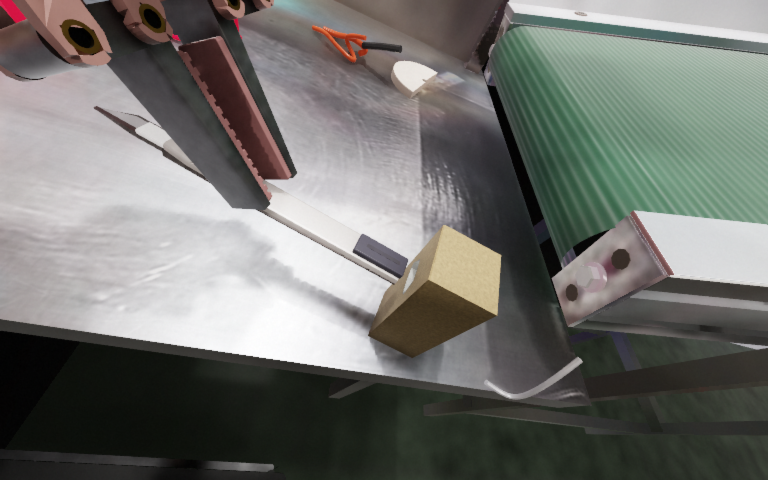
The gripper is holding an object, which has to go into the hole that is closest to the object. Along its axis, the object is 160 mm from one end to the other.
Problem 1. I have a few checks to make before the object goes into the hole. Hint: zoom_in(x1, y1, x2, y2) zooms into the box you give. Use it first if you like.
zoom_in(270, 190, 430, 350)
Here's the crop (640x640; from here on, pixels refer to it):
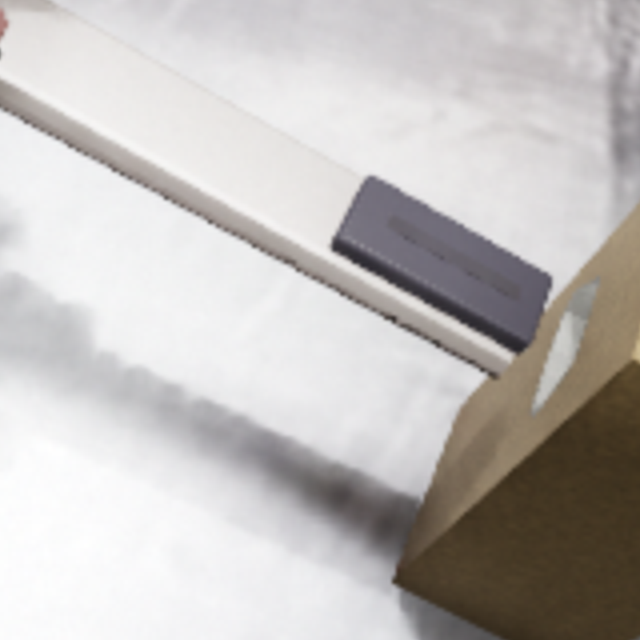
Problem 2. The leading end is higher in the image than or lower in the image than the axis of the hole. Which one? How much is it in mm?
0 mm
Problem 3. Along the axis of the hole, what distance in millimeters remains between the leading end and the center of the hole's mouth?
5 mm
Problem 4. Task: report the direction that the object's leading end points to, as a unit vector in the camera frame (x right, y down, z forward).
[0.86, 0.49, 0.12]
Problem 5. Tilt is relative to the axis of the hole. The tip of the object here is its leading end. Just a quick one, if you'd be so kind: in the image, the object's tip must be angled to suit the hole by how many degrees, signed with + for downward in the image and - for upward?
-2°
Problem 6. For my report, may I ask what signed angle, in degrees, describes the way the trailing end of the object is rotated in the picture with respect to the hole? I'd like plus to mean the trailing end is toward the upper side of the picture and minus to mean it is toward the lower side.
+2°
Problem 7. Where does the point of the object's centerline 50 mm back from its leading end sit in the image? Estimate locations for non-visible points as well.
(188, 130)
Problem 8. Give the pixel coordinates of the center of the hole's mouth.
(567, 339)
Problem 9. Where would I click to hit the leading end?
(530, 323)
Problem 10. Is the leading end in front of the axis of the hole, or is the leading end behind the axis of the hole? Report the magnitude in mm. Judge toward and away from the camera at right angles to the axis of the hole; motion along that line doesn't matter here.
Unclear from this view: probably between 8 mm in front and 3 mm behind. A closer look or another angle would help.
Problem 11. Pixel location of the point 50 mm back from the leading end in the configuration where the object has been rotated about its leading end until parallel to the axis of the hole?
(184, 142)
